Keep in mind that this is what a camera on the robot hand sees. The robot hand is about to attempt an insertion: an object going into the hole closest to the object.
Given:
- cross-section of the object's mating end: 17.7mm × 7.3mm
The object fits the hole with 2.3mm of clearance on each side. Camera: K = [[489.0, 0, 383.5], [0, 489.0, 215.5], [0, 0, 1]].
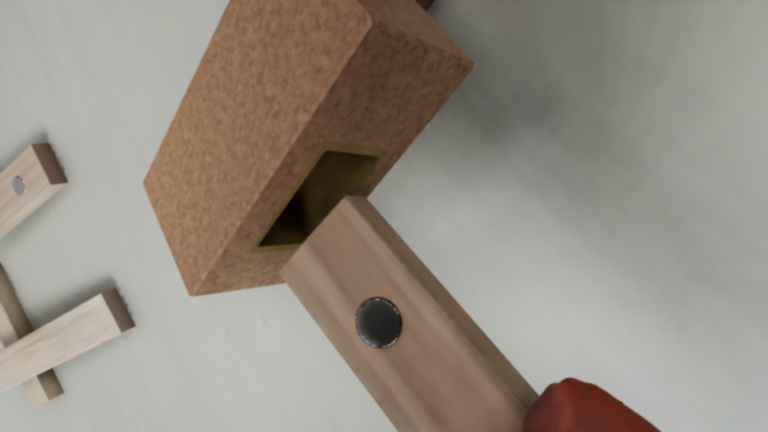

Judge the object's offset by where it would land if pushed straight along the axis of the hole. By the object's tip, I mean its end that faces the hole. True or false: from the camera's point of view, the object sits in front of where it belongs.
False
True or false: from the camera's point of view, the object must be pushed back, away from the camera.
False
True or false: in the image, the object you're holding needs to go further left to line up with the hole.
False
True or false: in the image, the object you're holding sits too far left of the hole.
True
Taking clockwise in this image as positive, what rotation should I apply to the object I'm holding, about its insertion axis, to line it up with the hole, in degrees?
-13°
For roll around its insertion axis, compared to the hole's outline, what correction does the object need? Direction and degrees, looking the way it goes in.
Counterclockwise 13°
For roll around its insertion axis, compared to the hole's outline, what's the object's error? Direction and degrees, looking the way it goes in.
Clockwise 13°
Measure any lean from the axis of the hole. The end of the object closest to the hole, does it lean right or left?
It leans left.
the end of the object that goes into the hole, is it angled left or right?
left
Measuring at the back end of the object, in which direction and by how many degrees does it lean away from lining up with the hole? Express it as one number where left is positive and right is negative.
-8°
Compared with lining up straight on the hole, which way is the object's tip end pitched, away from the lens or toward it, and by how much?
Toward the lens, 7°
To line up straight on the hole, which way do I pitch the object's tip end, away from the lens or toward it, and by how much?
Away from the lens, 7°
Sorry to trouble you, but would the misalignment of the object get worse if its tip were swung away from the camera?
No
